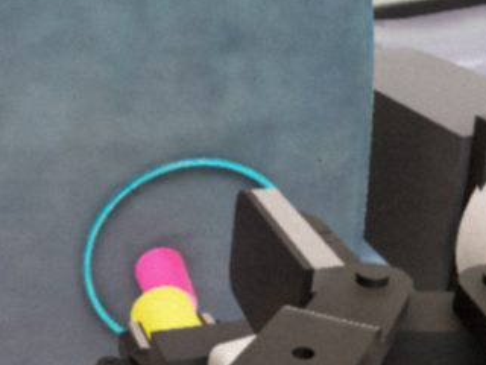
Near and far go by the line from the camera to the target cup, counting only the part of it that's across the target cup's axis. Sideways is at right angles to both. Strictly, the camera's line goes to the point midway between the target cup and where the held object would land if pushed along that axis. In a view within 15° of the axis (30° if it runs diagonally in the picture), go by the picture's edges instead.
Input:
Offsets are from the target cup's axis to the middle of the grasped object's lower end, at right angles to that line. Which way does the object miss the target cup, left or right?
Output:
left
